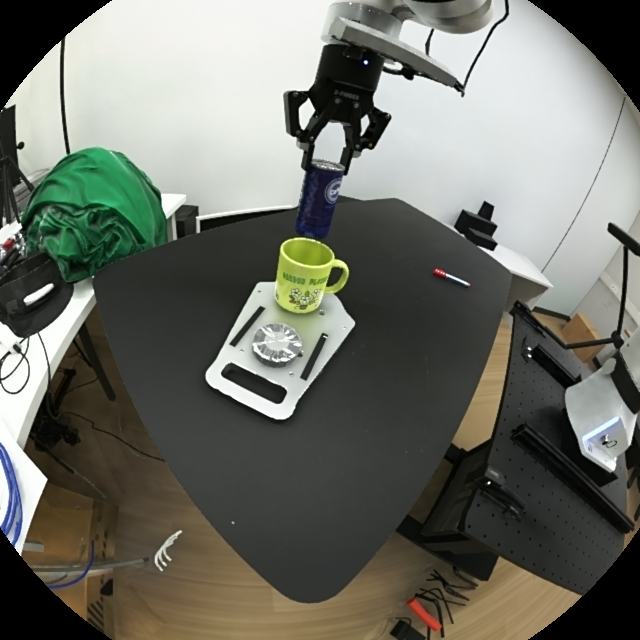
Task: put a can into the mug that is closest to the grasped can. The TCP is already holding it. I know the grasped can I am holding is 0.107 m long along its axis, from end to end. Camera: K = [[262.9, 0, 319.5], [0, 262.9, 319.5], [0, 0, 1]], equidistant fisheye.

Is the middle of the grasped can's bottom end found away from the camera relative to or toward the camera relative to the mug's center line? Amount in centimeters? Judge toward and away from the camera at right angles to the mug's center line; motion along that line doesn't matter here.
Hard to tell from this view: probably between 0.20 cm toward and 1.10 cm away. A closer look or another angle would help.
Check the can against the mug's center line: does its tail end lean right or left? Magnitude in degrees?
1 degree left
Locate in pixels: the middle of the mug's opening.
(307, 251)
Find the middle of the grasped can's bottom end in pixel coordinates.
(311, 231)
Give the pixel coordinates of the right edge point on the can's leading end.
(327, 234)
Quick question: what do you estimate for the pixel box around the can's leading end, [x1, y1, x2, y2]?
[295, 224, 327, 239]
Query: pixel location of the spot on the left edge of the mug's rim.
(283, 245)
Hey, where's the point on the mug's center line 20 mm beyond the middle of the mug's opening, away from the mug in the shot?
(310, 240)
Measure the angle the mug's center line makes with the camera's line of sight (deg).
60
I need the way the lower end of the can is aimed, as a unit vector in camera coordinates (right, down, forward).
[-0.20, 0.68, 0.70]
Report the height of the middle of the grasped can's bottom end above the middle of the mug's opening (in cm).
3.34
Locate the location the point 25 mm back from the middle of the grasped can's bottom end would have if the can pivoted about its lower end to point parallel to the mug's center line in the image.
(315, 216)
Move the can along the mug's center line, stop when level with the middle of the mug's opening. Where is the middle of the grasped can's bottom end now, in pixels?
(307, 249)
